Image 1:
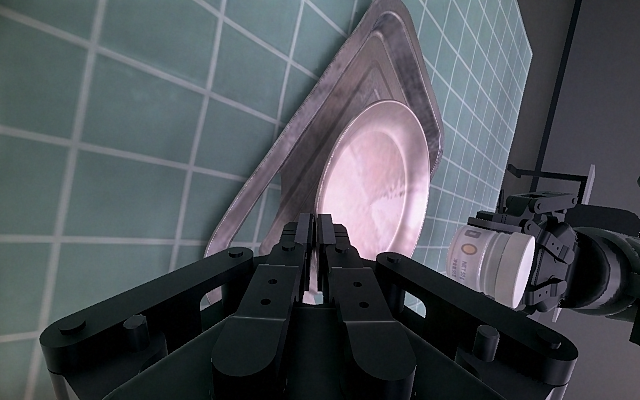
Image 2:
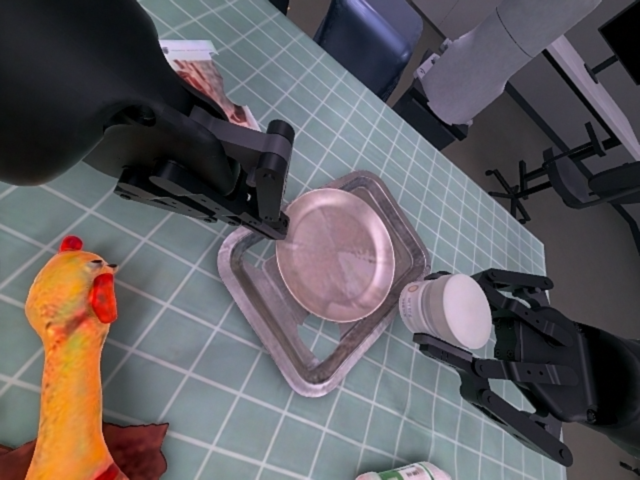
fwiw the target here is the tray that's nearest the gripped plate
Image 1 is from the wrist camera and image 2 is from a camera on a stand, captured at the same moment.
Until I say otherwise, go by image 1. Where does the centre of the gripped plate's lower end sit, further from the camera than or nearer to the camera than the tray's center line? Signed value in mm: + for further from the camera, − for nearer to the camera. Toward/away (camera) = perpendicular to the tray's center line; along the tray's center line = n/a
-23.8
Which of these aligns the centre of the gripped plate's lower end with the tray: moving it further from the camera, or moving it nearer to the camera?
further
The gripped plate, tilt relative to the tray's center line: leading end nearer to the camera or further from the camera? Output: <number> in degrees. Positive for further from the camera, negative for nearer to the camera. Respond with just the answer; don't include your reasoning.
-1
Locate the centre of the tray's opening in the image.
(366, 189)
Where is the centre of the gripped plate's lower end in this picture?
(369, 204)
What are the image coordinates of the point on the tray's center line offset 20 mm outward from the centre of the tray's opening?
(388, 193)
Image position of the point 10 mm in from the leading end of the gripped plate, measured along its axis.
(382, 207)
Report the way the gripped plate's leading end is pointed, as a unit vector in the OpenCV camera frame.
[-0.74, -0.18, 0.65]
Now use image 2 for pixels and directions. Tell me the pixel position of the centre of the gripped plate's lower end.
(337, 252)
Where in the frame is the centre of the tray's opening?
(348, 258)
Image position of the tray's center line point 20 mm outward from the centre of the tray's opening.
(357, 255)
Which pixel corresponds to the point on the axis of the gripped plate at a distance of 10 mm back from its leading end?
(342, 250)
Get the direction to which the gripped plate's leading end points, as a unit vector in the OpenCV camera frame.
[-0.42, 0.27, 0.87]
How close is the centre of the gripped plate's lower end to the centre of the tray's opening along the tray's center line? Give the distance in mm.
21.1 mm
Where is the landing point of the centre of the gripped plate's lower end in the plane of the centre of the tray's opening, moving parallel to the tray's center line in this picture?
(328, 256)
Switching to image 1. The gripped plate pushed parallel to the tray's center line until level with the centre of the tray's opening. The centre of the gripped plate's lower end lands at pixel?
(345, 199)
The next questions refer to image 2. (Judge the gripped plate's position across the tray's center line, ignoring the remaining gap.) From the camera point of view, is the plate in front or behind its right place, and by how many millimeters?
In front, 23.6 mm
